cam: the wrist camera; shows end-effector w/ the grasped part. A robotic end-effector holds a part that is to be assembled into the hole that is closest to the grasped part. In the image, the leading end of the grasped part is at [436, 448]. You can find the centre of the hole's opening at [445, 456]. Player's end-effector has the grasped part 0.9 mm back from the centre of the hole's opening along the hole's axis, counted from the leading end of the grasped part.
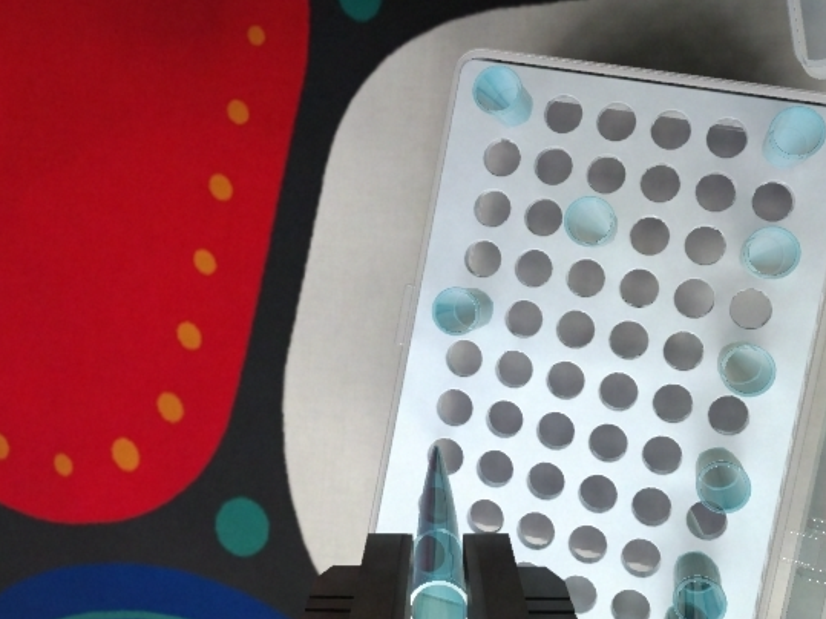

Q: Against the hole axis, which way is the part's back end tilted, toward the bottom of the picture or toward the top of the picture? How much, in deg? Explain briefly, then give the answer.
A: Leading end at [436, 448]
50 mm back along its center line: [438, 548]
If it were straight, that would be at [370, 501]
The difference has a component of 44.8 px toward the bottom of the picture
At about 6.2 px/mm, that's 44.8 / 6.2 = 7.2 mm
Its back end leans asin(7.2 / 50) = 8° that way, so its leading end points toward the top of the picture
Final answer: Down, 8°

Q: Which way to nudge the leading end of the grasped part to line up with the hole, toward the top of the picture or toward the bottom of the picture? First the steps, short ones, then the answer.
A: Leading end at [436, 448], hole at [445, 456]
Gap along the axis ≈ 0.9 mm
Pushed straight in, it lands at [437, 447]
Its miss has a component of 8.3 px toward the top of the picture
Scale that way ≈ 4.76 px/mm
Offset = 8.3 / 4.76 = 1.7 mm
Final answer: Down

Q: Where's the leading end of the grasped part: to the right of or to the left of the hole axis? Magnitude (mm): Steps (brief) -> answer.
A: Leading end at [436, 448], hole at [445, 456]
Gap along the axis ≈ 0.9 mm
Pushed straight in, it lands at [437, 447]
Its miss has a component of 7.7 px to the left
Scale that way ≈ 4.69 px/mm
Offset = 7.7 / 4.69 = 1.6 mm
Final answer: Left, 1.6 mm

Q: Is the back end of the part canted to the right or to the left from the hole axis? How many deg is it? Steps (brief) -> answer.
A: Leading end at [436, 448]
50 mm back along its center line: [438, 548]
If it were straight, that would be at [370, 501]
The difference has a component of 64.9 px to the right
At about 6.06 px/mm, that's 64.9 / 6.06 = 10.7 mm
Its back end leans asin(10.7 / 50) = 12° that way, so its leading end points to the left
Final answer: Right, 12°

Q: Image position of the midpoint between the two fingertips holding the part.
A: [439, 616]

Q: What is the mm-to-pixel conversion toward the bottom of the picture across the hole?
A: 4.8

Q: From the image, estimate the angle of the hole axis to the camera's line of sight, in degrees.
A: 16°

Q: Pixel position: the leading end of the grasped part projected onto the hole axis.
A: [444, 457]
